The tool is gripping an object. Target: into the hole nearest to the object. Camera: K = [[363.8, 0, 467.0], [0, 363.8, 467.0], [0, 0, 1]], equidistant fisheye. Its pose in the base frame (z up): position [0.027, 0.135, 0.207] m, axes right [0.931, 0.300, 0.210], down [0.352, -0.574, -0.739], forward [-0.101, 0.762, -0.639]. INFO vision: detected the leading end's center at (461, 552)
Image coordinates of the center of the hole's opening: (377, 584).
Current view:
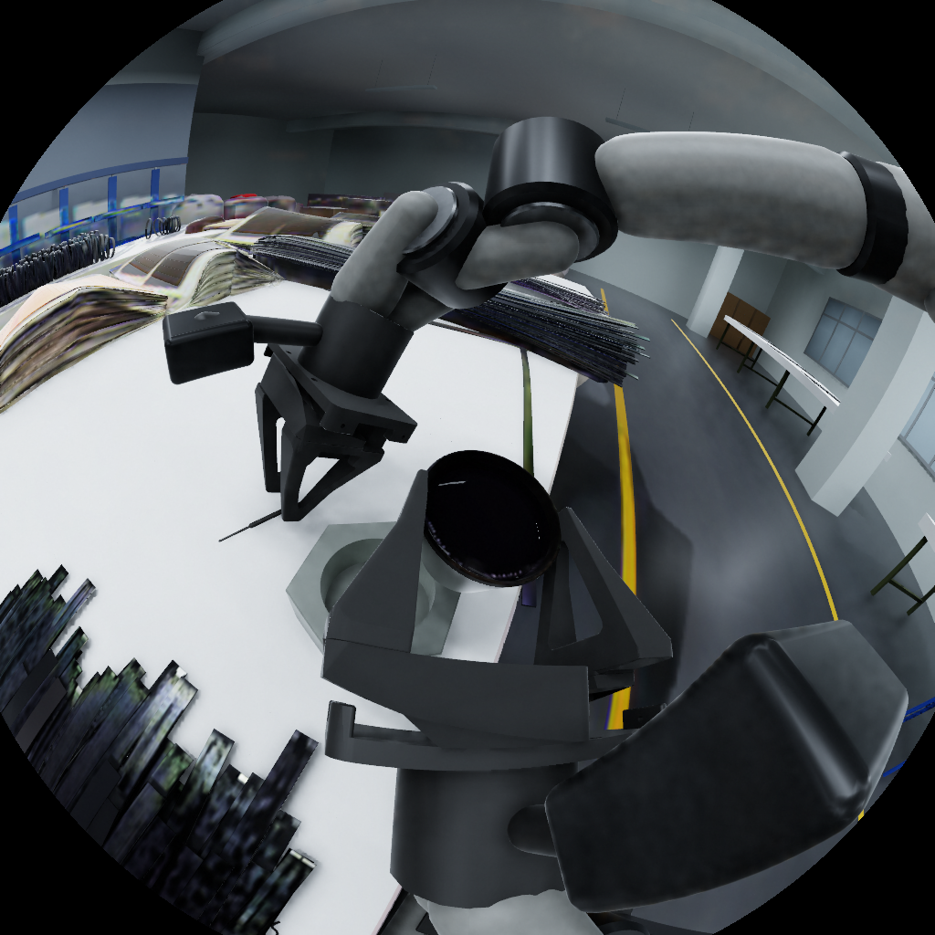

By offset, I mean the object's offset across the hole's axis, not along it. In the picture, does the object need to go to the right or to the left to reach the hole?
It needs to go to the left.
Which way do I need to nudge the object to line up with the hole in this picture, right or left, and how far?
Left, 39 mm
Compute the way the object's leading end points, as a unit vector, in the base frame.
[-0.19, 0.08, -0.98]
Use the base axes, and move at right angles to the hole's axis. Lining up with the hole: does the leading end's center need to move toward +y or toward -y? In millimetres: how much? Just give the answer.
21 mm -y
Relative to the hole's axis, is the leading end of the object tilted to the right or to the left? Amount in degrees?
9.7° left
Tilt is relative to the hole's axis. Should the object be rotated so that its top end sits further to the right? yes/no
no
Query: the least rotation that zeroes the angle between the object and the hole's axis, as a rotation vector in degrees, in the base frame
[-5, -11, 0]
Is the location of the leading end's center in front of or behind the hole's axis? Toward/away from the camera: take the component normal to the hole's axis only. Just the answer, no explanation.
Behind
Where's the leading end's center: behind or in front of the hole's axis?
Behind
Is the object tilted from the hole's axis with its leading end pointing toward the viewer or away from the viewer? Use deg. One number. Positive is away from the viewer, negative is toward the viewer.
7.3
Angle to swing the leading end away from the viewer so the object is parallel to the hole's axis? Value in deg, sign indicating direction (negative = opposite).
-7.3
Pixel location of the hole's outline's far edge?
(390, 540)
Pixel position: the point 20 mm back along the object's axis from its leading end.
(476, 533)
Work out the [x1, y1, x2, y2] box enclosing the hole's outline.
[320, 538, 435, 637]
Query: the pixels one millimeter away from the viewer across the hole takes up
1.6
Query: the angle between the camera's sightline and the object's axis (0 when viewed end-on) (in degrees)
33.3
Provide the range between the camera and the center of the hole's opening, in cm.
19.9 cm
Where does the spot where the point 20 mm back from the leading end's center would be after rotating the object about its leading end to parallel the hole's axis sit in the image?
(469, 527)
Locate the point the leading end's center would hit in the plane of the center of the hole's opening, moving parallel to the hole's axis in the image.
(451, 579)
